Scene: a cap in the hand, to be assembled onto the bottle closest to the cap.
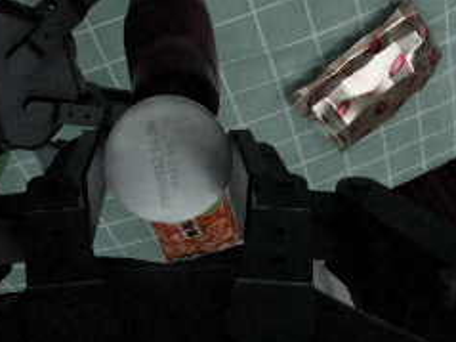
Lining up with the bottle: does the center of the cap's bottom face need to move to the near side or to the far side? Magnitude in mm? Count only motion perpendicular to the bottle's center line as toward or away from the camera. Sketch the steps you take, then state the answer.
Leading end at (168, 154), bottle at (175, 106)
Gap along the axis ≈ 26.6 mm
Pushed straight on, it lands at (166, 113)
Its miss has a component of 6.8 px to the far side
Scale that way ≈ 2.14 px/mm
Offset = 6.8 / 2.14 = 3.2 mm
Answer: 3.2 mm to the near side
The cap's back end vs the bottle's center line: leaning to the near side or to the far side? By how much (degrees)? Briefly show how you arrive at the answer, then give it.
If it were straight, the cap would be seen about 38° from end-on
It's seen about 10° from end-on
Its back end leans 38 - 10 = 28° to the near side, so its leading end points to the far side
Answer: 28° to the near side
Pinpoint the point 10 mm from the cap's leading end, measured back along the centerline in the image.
(167, 159)
